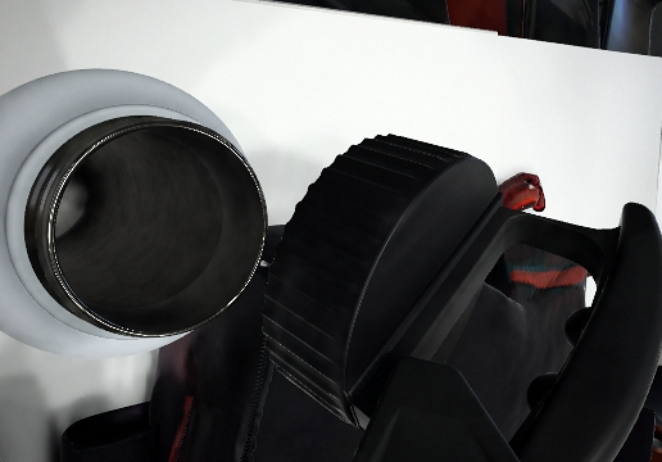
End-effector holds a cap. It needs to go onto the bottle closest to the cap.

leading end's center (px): [360, 261]
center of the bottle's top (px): [175, 231]
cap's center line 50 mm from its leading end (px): [545, 348]
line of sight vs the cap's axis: 59.8 degrees
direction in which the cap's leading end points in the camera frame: [-0.80, -0.33, 0.50]
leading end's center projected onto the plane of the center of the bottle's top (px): [283, 242]
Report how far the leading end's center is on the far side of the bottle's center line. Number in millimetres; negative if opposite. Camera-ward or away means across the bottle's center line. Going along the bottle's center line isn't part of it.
+34.2
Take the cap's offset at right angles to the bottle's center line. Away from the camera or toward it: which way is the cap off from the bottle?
away
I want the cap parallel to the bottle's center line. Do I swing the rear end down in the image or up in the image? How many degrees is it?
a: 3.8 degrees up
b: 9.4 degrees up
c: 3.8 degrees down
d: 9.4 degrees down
b
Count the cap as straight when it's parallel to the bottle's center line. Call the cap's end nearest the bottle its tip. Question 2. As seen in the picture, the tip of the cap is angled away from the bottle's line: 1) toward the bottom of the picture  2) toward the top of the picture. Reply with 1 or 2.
2
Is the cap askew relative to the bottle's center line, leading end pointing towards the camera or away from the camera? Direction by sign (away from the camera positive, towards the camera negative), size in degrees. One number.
-14.8
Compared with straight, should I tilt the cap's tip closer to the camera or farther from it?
Farther from the camera.
